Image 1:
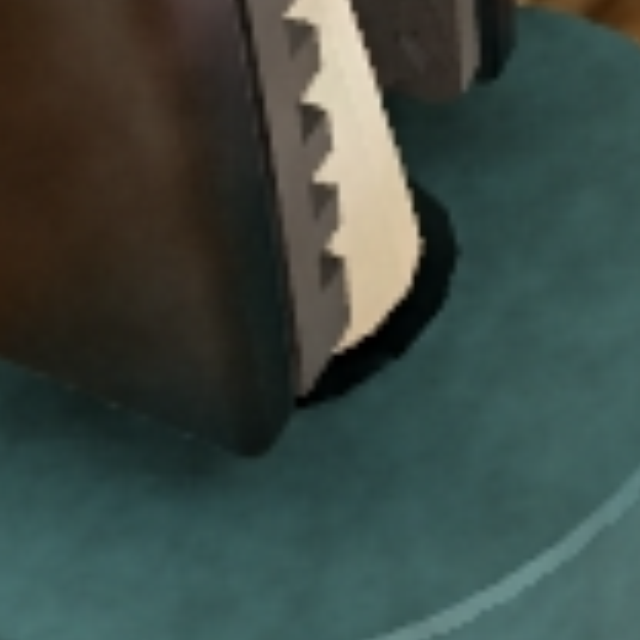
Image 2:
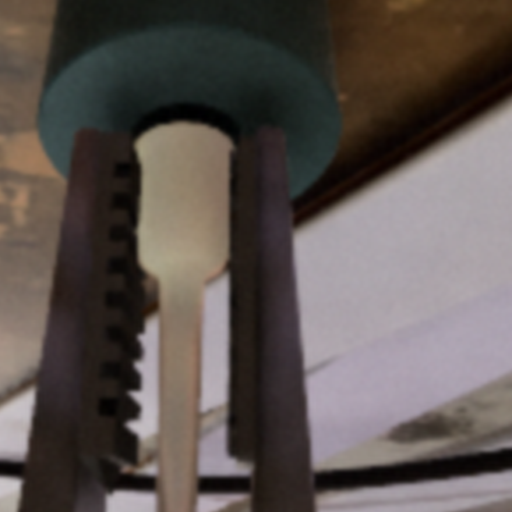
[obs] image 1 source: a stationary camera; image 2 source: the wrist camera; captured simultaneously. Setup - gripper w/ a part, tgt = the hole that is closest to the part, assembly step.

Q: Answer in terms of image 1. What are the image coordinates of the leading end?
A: (269, 261)
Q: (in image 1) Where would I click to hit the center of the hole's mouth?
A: (288, 286)
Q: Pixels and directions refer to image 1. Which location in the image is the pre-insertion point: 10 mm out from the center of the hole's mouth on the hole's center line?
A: (218, 121)
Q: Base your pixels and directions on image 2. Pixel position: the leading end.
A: (184, 150)
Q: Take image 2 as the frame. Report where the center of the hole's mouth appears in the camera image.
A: (186, 141)
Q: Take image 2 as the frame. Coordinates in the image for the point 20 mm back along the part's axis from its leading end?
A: (181, 279)
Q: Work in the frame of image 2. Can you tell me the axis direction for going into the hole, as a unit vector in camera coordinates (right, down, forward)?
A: [0.06, -0.81, 0.58]
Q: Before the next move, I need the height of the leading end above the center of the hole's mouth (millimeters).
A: 1.9
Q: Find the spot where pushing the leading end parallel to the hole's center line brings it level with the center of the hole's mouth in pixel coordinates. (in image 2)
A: (184, 140)
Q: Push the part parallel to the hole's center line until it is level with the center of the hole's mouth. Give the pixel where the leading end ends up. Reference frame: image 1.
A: (281, 290)
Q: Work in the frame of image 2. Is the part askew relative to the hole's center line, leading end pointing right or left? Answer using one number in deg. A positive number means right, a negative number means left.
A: -0.6
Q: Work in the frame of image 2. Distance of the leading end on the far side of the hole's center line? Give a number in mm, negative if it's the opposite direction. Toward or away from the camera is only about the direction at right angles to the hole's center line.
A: -0.2
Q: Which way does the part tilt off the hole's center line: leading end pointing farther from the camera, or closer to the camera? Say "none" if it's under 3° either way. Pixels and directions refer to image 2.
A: Closer
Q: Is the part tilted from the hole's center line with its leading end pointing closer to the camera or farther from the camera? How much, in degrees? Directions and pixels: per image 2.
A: 7.3° closer
